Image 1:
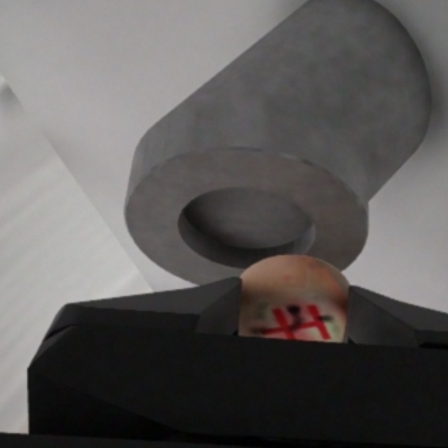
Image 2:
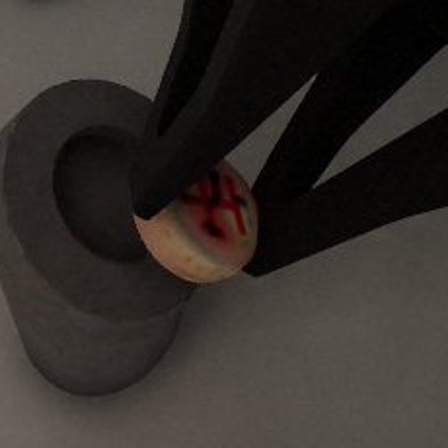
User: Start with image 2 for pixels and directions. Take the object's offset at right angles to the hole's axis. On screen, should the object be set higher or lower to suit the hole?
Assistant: higher
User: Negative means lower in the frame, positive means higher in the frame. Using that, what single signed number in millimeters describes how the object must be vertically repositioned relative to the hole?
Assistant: +12.2 mm
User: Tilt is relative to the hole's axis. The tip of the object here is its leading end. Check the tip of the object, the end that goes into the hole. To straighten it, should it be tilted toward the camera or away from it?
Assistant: Away from it
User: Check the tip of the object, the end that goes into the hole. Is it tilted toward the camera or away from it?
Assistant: Toward the camera
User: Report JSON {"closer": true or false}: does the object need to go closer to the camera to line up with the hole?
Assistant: {"closer": true}
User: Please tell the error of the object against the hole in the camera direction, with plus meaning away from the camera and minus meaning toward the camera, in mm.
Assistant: +3.3 mm
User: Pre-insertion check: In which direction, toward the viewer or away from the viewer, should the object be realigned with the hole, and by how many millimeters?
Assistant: Toward the viewer, 3.3 mm
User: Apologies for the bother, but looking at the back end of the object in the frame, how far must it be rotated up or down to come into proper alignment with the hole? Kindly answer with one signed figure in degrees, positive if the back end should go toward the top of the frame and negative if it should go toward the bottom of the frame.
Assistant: -5°
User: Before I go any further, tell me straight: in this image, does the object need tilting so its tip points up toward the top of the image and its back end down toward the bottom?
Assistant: Yes
